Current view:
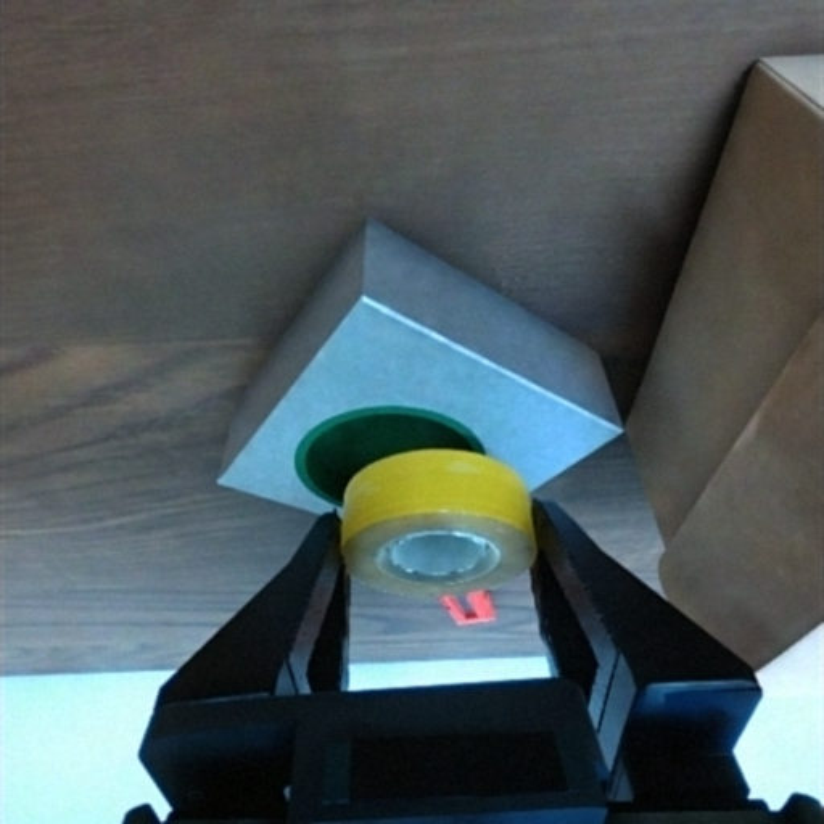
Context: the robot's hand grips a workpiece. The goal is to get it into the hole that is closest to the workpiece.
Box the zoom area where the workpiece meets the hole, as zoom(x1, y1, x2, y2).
zoom(250, 280, 680, 710)
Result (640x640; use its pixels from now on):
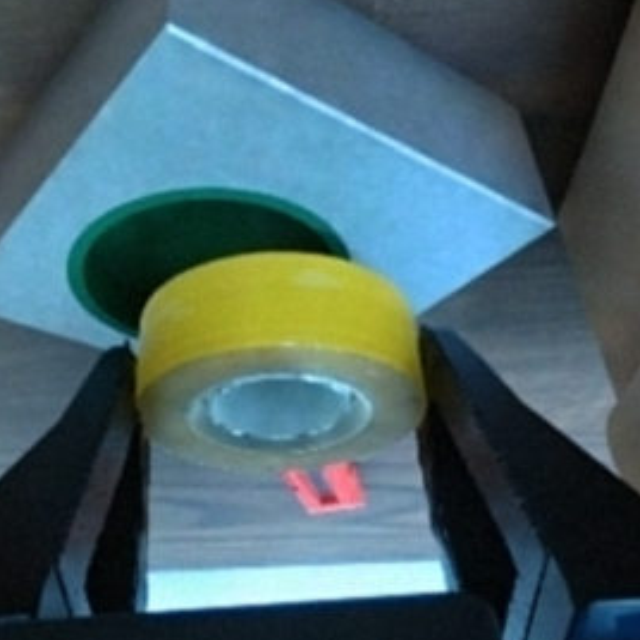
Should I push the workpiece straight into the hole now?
Not yet. Shift the workpiece 13.7 mm to the left and 5.8 mm away from the viewer. Then slide it straight in.
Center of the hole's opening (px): x=210, y=279
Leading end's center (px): x=276, y=328
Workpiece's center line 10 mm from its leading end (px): x=278, y=373
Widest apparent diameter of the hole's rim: 253 px
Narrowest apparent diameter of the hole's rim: 145 px
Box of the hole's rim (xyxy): [83, 198, 335, 343]
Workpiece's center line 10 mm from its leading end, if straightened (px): x=279, y=373
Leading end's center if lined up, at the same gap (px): x=210, y=345
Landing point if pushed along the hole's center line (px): x=272, y=261
